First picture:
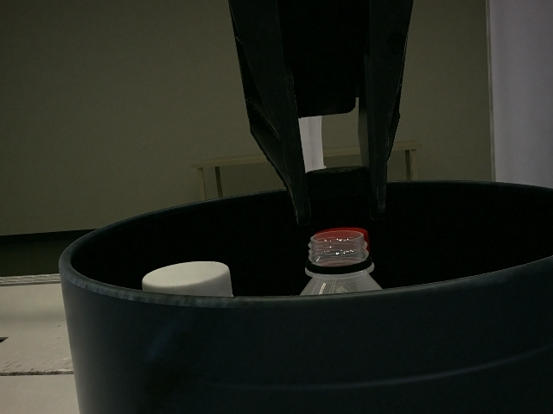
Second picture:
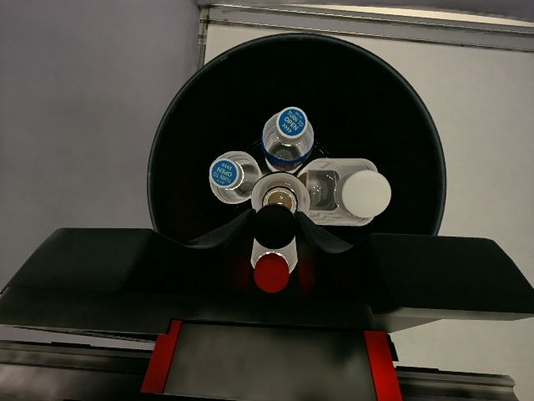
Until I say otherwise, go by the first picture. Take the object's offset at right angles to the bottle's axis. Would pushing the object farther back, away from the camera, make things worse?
Yes
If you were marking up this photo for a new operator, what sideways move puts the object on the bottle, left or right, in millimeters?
Left, 2.3 mm
